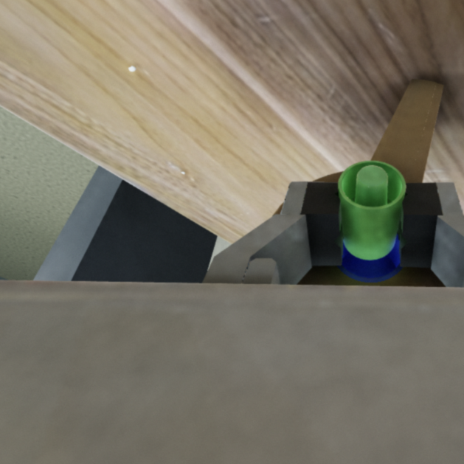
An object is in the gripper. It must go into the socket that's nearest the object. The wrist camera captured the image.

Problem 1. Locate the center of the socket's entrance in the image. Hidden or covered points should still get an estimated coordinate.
[369, 247]
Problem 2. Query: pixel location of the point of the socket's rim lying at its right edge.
[403, 251]
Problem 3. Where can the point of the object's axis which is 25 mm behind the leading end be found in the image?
[372, 180]
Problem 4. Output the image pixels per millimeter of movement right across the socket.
3.3
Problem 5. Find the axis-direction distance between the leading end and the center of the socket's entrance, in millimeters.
1.4 mm
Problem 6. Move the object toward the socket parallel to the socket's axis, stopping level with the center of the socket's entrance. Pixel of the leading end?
[368, 240]
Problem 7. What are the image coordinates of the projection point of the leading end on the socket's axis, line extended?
[369, 245]
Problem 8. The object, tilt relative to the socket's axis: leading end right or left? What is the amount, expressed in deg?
Right, 1°
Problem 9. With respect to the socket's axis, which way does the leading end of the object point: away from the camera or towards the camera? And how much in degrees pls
Towards, 2°
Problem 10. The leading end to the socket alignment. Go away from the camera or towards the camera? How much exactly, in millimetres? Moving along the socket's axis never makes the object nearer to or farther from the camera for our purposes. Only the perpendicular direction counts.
Towards, 2.4 mm
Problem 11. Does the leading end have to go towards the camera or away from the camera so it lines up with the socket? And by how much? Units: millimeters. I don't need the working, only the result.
Towards, 2.4 mm
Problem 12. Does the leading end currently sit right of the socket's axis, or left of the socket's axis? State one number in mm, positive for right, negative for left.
-0.4
